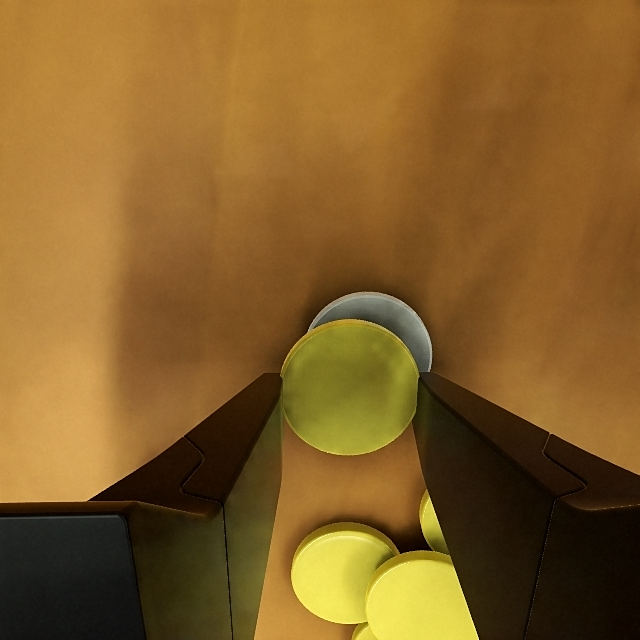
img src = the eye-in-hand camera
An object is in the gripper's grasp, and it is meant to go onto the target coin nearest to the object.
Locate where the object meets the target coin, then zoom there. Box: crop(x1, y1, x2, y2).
crop(130, 200, 470, 540)
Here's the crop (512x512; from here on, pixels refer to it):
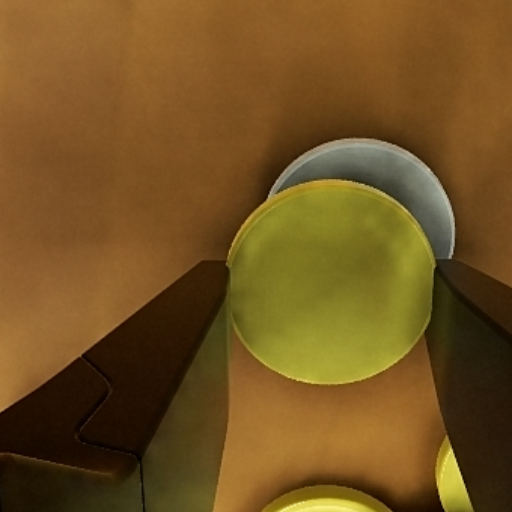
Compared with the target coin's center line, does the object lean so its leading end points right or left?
left
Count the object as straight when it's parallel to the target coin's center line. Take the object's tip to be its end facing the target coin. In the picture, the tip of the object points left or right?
left
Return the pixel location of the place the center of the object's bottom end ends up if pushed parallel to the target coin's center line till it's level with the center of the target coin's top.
(328, 256)
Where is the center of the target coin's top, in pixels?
(357, 238)
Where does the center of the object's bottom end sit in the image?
(329, 279)
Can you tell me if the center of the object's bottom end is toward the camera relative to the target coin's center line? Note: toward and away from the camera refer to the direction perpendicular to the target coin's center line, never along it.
no
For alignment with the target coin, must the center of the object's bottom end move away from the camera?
no
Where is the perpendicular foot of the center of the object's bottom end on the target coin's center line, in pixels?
(360, 259)
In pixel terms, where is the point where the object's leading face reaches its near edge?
(320, 179)
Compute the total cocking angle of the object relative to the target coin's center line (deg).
4°
